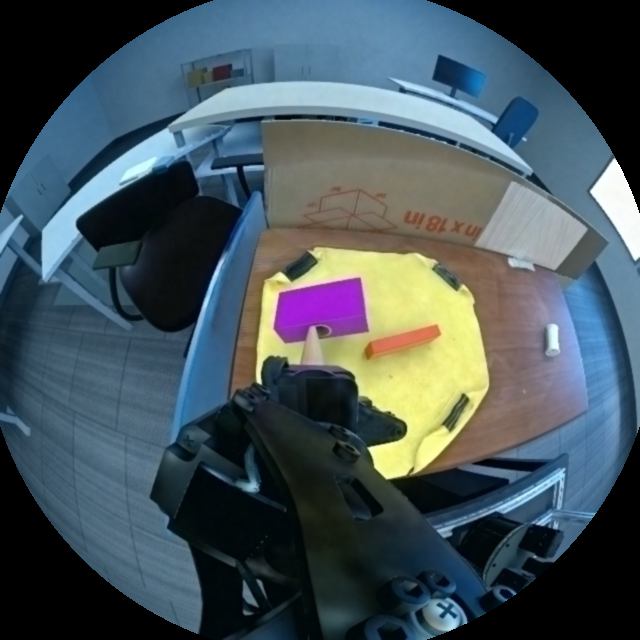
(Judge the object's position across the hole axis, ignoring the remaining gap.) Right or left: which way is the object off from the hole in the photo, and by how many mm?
Left, 6.7 mm
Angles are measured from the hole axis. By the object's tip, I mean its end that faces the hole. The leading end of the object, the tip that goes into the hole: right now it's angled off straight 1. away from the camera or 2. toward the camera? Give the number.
2
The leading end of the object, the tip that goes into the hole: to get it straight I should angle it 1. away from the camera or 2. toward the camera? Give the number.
1
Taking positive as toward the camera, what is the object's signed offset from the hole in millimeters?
+7.9 mm
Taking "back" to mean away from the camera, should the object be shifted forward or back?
back
